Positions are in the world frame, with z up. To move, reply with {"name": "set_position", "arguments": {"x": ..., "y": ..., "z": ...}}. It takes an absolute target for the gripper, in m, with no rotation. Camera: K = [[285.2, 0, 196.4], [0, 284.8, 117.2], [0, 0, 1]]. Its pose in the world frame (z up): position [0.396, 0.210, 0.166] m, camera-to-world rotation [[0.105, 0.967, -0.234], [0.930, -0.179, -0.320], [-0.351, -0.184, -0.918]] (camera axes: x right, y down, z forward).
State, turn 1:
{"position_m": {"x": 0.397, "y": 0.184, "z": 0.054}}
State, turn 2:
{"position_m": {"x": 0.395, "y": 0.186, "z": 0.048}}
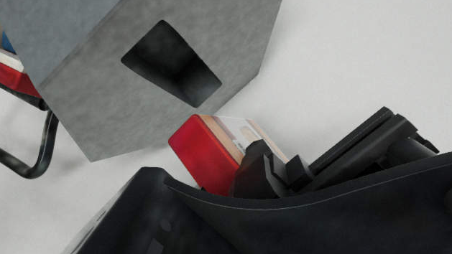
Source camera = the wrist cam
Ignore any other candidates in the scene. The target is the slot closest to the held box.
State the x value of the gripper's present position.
0.395
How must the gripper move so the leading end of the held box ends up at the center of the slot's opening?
{"name": "set_position", "arguments": {"x": 0.371, "y": 0.177, "z": 0.063}}
